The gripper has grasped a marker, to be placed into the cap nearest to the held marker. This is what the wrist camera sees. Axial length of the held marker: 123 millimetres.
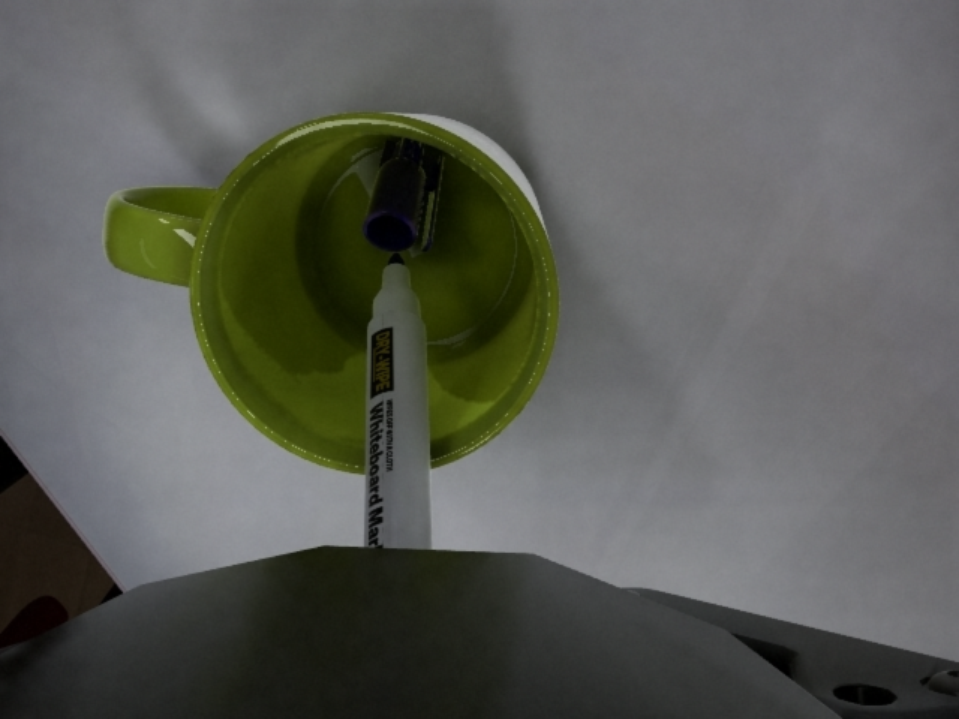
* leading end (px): (396,253)
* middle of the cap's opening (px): (389,233)
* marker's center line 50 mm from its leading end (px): (397,396)
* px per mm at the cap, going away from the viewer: 2.5
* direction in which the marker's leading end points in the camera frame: [-0.07, -0.77, 0.64]
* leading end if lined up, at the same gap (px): (384,252)
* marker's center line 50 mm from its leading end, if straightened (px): (363,399)

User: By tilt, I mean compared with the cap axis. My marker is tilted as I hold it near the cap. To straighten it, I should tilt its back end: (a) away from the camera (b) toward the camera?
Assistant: a

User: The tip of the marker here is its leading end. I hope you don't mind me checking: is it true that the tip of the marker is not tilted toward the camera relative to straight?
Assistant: Yes

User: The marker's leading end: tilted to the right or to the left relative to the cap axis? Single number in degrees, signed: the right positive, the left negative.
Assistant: -8.8

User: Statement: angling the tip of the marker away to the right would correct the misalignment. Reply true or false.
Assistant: true
